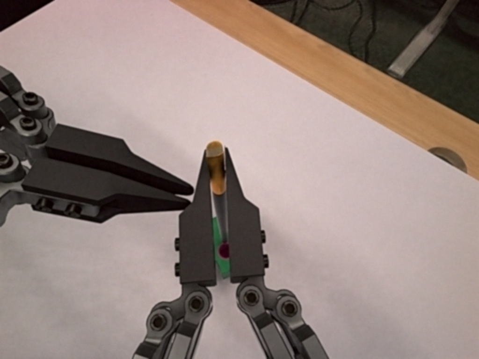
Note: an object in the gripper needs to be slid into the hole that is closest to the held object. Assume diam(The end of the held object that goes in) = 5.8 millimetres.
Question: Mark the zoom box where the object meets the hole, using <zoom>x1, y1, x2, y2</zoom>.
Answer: <zoom>170, 180, 270, 280</zoom>
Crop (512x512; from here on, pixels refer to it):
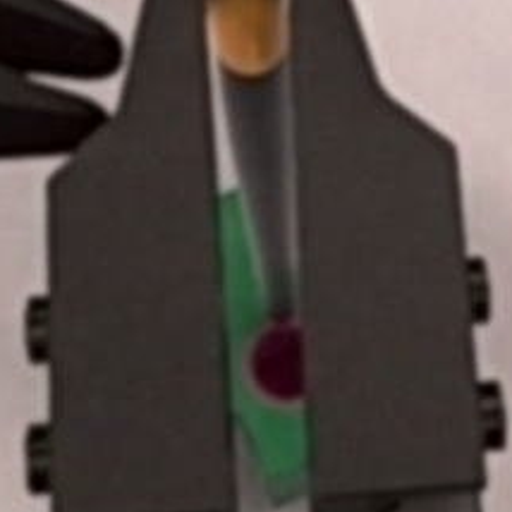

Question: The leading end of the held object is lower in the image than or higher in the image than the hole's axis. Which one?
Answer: Higher
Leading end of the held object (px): (281, 309)
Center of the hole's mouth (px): (287, 362)
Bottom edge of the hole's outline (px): (286, 399)

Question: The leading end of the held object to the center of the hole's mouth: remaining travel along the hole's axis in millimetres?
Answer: Hard to tell when looking along the axis: about 0 to 8 mm. A look from the side would settle it.
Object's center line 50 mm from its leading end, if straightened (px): (274, 214)
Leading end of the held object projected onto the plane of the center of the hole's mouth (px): (281, 312)
